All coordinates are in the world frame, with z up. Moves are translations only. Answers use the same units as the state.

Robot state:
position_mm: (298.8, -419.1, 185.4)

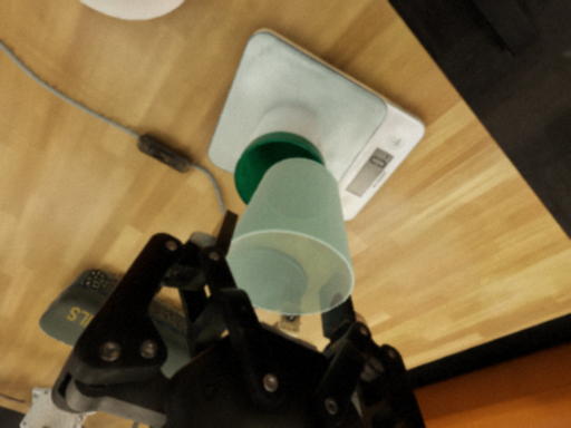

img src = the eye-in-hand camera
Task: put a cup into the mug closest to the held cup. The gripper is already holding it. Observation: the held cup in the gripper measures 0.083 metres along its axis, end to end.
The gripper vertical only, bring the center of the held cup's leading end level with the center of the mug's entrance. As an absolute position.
(298.8, -419.1, 176.1)
